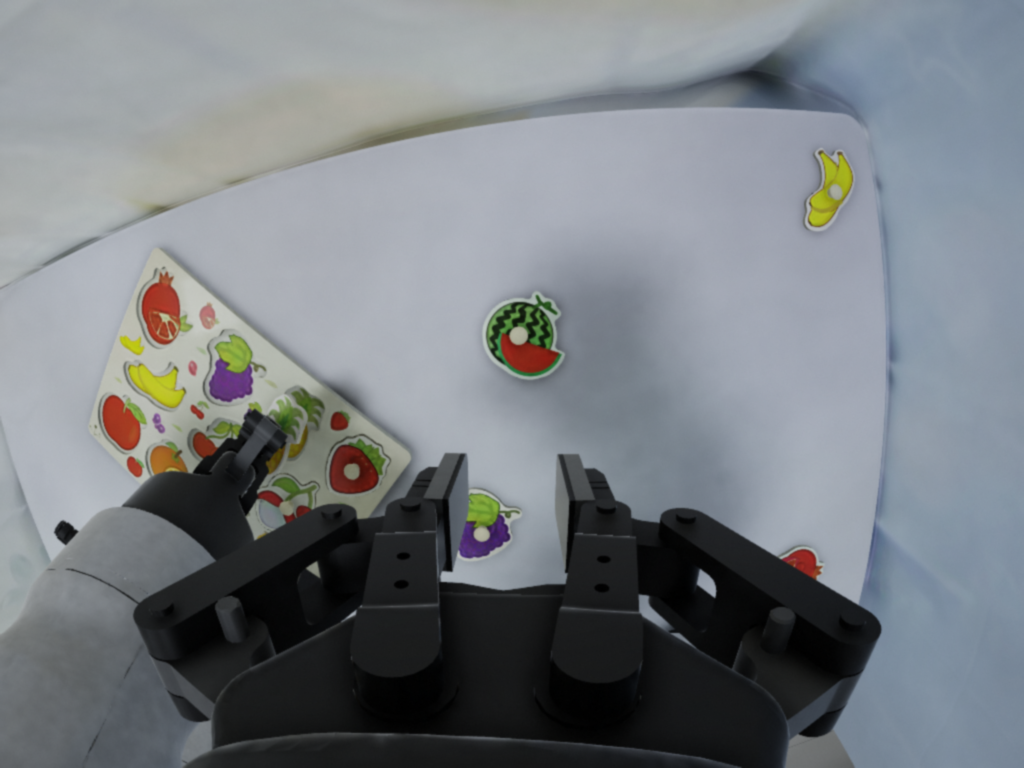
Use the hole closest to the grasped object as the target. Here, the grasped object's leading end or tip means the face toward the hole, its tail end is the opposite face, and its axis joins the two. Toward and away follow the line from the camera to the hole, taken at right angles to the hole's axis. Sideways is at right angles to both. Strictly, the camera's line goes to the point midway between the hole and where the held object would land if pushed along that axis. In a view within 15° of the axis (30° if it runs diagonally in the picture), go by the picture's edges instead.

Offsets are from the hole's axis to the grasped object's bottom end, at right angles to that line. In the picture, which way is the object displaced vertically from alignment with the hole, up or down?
Down

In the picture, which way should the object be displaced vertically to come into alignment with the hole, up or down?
Up

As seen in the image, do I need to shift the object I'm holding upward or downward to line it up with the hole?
upward

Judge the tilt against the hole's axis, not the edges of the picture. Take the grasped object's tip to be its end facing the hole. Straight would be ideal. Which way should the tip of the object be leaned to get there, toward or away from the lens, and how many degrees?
Away from the lens, 5°

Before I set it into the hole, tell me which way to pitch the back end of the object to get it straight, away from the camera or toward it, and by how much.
Toward the camera by 5°

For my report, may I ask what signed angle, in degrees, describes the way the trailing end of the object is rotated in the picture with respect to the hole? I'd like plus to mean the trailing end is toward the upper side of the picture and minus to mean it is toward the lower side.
+23°
